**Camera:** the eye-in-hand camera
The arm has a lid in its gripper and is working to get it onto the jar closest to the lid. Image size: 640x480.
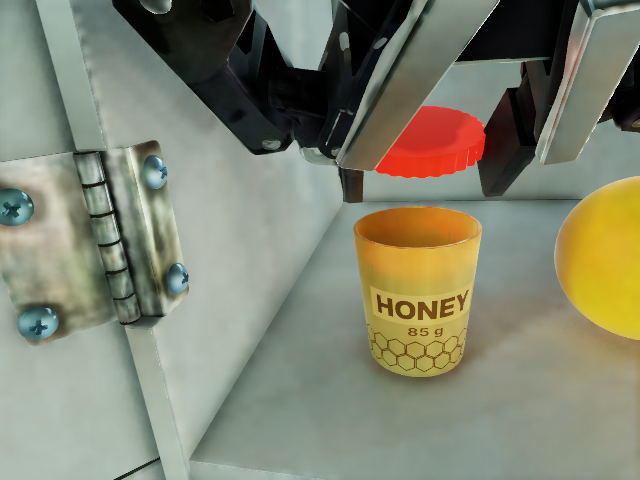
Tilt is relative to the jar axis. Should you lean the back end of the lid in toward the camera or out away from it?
away
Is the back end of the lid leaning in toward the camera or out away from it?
toward
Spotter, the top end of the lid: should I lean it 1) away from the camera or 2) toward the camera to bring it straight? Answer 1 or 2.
1
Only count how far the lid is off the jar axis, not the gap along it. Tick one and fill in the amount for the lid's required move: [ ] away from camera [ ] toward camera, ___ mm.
Toward camera, 23 mm
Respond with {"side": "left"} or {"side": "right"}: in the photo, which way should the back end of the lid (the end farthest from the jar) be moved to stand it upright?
{"side": "left"}
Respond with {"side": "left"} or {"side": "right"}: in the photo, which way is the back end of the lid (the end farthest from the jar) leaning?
{"side": "right"}
